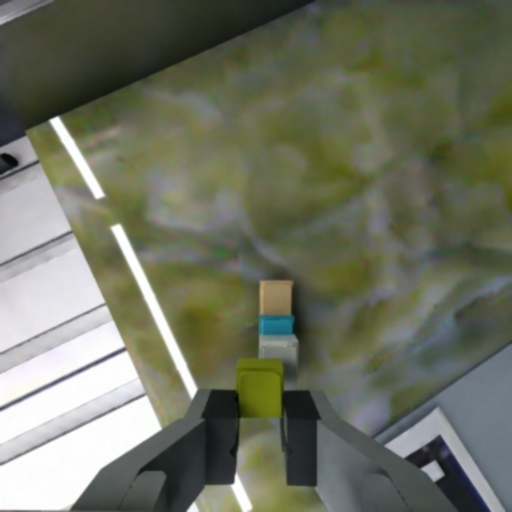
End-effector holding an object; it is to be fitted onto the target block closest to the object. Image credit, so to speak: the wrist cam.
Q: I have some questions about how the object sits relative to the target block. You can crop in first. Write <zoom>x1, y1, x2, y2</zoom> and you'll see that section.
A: <zoom>200, 300, 320, 420</zoom>
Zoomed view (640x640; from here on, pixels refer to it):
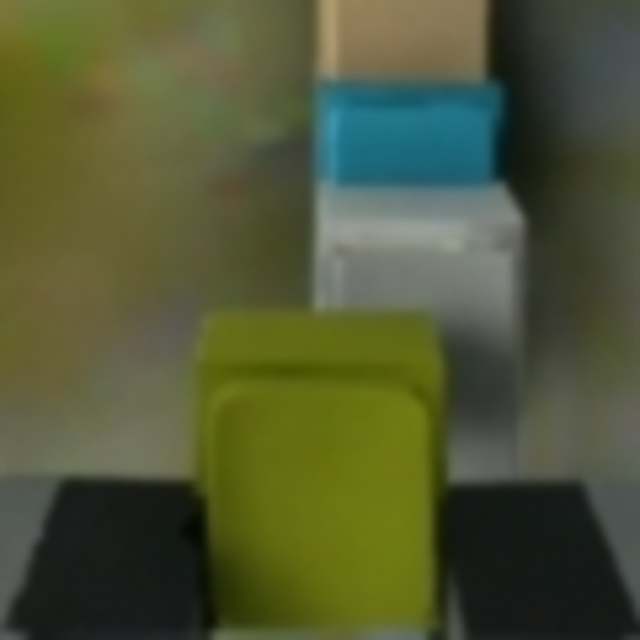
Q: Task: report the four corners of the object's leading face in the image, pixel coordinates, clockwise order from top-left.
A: (207,310), (429,309), (433,547), (205,548)
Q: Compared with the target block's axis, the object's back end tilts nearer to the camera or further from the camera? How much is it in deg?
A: Nearer, 5 degrees
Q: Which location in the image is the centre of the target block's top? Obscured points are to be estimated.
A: (425,389)
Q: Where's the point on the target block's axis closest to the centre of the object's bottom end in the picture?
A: (434,428)
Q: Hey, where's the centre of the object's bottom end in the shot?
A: (318,427)
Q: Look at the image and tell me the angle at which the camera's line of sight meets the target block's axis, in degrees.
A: 27 degrees
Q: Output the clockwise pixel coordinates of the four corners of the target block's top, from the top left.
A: (335,241), (517,243), (516,538), (332,537)
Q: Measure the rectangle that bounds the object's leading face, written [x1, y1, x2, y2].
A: [205, 309, 433, 548]
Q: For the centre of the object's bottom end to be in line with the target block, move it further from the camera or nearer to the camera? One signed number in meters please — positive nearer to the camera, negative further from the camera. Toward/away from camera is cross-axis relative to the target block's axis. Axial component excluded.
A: -0.0012
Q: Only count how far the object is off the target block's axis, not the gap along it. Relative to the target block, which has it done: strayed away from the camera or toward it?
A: toward
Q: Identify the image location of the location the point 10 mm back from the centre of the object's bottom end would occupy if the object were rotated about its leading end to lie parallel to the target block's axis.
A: (322,512)
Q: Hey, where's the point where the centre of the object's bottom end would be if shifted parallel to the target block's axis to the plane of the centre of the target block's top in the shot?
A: (317,388)
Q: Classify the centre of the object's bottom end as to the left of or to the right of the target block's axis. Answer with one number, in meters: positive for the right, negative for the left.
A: -0.0080
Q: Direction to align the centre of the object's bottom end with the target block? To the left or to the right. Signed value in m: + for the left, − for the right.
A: -0.0080
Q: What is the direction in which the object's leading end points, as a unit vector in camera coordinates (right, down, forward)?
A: [0.00, 0.12, 0.99]
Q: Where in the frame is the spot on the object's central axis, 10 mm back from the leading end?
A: (321,497)
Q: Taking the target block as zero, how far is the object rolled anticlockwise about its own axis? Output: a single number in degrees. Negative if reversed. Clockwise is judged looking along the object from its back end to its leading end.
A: 1
